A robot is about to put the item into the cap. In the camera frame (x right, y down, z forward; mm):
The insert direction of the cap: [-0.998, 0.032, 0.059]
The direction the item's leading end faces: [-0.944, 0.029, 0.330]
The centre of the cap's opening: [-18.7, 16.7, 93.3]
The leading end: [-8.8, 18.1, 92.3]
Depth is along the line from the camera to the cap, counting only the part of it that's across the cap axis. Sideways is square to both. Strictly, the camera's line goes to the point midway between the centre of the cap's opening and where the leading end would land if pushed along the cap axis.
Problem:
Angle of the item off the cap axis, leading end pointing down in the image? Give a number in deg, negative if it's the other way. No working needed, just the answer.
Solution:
-3

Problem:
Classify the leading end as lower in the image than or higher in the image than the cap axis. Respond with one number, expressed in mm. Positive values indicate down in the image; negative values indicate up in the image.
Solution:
2

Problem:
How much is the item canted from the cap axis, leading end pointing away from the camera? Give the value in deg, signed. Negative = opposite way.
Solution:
16
